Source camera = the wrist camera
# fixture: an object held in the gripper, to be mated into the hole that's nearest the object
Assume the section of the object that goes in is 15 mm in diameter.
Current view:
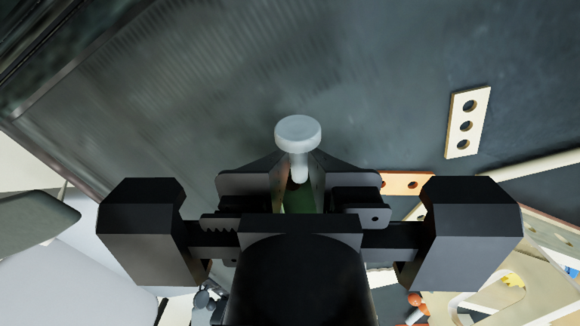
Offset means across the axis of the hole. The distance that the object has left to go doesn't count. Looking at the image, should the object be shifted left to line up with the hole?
Yes
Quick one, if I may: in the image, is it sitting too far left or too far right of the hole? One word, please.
right
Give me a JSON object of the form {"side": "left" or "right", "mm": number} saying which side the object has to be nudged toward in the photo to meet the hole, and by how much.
{"side": "left", "mm": 7}
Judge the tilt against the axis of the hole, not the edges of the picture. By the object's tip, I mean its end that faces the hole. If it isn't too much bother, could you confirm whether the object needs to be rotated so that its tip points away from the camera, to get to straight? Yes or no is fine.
Yes
